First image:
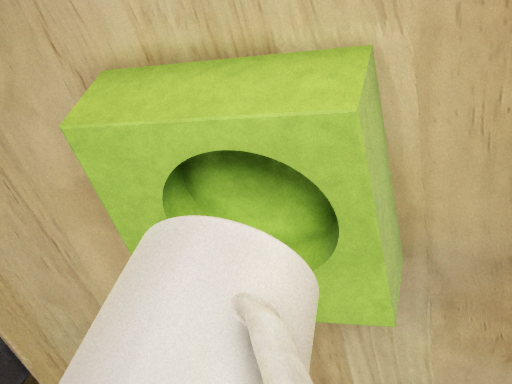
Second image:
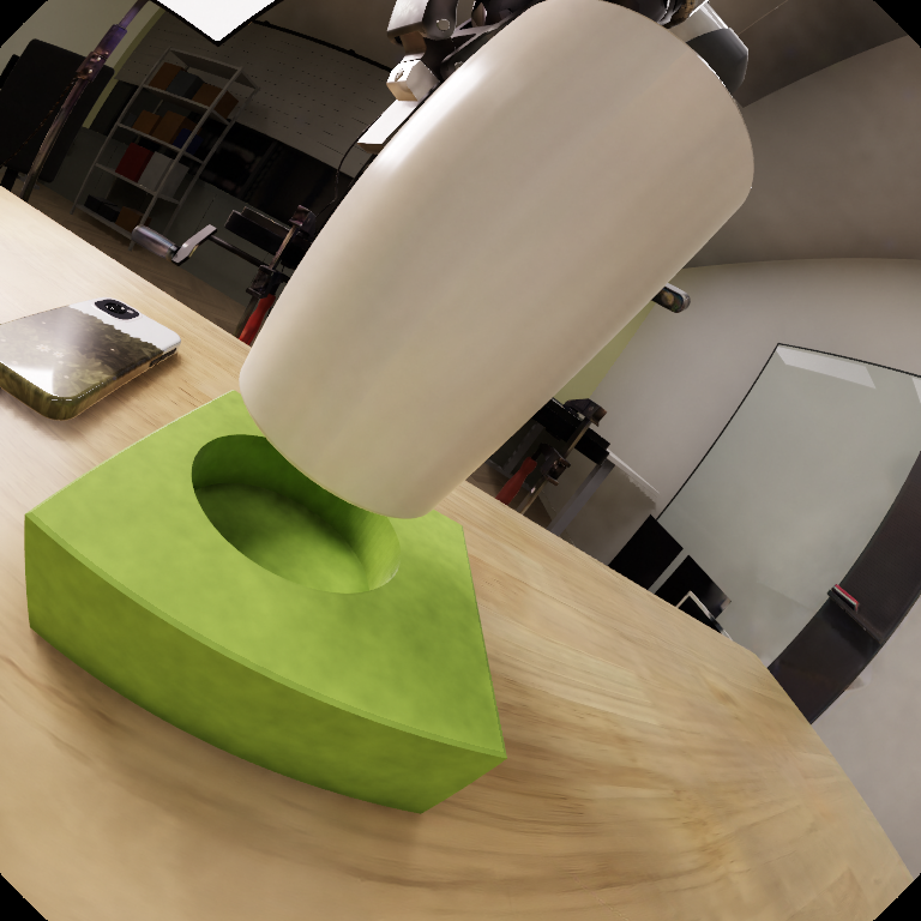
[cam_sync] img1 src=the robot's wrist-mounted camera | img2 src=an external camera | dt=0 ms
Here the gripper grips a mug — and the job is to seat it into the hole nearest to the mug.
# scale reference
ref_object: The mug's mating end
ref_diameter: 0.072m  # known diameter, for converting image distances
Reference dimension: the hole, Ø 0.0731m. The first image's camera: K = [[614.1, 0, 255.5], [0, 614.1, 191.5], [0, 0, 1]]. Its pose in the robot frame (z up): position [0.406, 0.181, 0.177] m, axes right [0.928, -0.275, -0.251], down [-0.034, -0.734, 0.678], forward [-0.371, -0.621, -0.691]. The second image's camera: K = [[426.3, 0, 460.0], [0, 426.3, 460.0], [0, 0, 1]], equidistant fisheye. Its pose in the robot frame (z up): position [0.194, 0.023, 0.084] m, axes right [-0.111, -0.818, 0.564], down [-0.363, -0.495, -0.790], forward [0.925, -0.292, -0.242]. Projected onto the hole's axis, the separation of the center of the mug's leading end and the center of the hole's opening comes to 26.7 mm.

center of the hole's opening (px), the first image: (248, 220)
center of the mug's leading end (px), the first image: (229, 271)
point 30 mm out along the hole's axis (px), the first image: (227, 278)
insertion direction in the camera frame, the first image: [0.25, -0.68, 0.69]
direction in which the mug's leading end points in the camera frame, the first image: [0.26, -0.75, 0.61]
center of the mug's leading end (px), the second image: (340, 433)
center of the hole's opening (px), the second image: (301, 502)
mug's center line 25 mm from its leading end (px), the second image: (393, 365)
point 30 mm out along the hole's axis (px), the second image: (347, 423)
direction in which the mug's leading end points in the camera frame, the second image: [-0.65, 0.72, 0.25]
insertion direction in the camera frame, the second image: [-0.56, 0.79, 0.24]
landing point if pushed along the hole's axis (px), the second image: (301, 502)
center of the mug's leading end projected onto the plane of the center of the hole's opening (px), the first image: (247, 220)

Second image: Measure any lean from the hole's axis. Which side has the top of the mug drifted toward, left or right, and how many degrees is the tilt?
Right, 6°

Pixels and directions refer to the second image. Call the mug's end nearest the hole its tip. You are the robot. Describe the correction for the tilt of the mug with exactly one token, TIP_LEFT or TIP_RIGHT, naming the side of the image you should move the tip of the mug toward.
TIP_RIGHT

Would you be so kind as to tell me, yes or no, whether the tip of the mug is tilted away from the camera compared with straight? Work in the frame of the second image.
Yes

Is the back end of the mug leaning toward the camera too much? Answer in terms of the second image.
Yes
